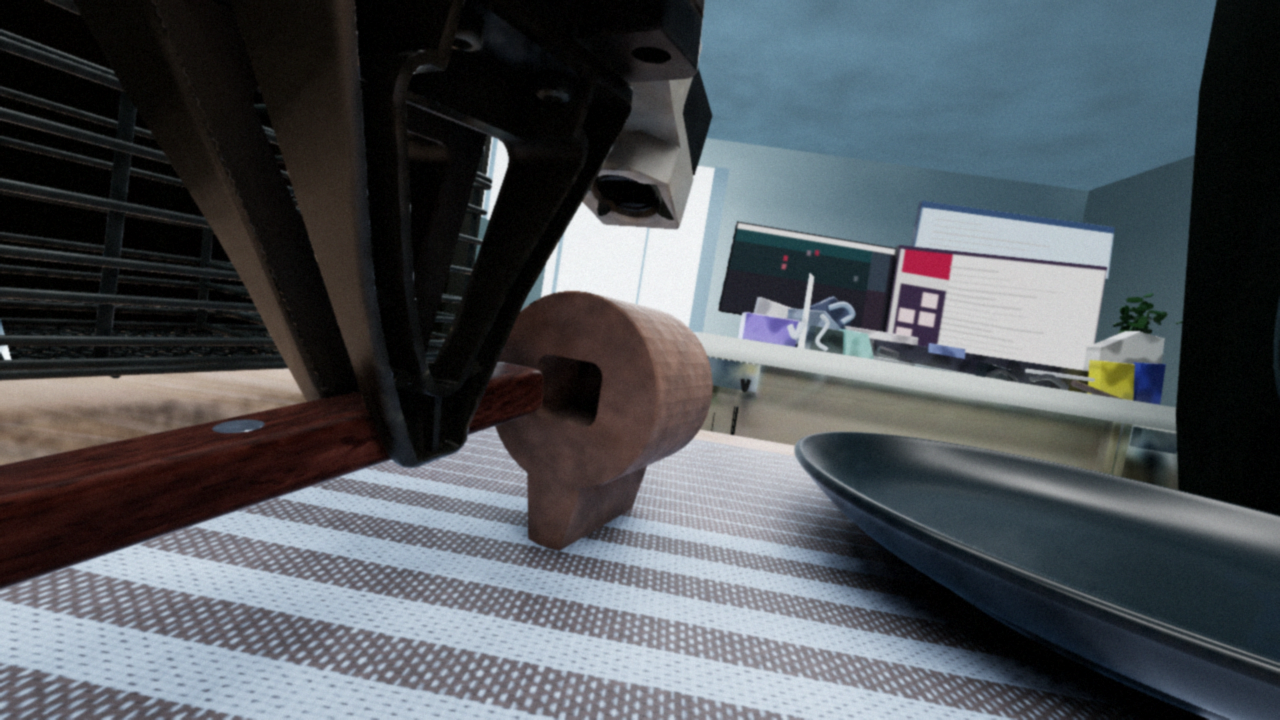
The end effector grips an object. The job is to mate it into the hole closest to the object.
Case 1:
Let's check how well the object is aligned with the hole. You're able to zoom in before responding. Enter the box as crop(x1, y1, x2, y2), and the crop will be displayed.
crop(290, 190, 660, 560)
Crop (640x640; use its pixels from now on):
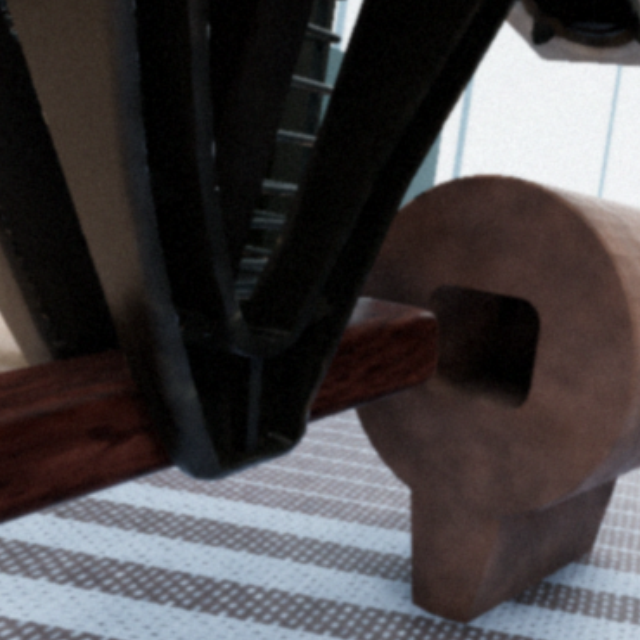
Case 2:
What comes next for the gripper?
Swing the object's rear end 8 deg up in the image, pivoting on its leading end. Move the object 2 mm down in the image and 6 mm toward the camera. Then push it straight in.
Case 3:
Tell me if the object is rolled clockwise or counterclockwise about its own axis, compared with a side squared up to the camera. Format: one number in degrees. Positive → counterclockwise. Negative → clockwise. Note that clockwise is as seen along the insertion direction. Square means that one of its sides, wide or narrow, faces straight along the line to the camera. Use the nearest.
-22
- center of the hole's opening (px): [477, 346]
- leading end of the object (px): [402, 337]
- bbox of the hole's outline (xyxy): [415, 280, 543, 415]
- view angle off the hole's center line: 33 deg
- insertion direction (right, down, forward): [0.42, 0.01, 0.91]
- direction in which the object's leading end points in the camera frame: [0.43, -0.13, 0.89]
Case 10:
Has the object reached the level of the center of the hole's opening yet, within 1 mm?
no
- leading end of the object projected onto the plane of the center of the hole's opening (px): [444, 335]
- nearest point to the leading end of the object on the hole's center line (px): [436, 349]
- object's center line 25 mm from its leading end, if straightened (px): [270, 345]
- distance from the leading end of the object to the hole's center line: 6 mm
